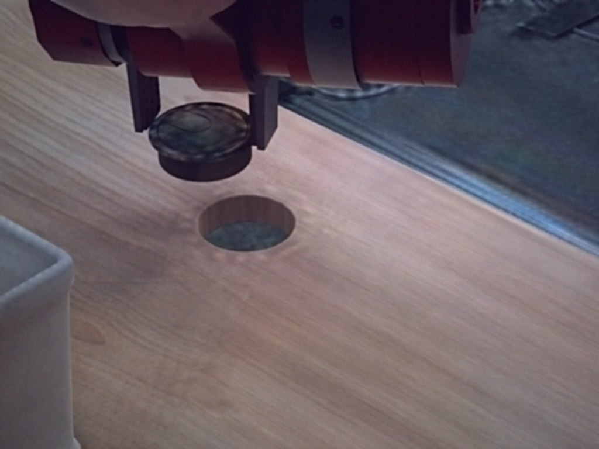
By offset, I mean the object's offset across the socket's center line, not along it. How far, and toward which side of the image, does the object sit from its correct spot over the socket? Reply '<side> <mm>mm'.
left 17.6mm
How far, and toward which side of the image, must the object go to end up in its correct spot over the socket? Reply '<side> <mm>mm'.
right 17.6mm
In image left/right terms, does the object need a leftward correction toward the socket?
No
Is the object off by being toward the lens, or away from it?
Away from the lens, 7.8 mm.
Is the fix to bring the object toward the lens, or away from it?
Toward the lens, 7.8 mm.
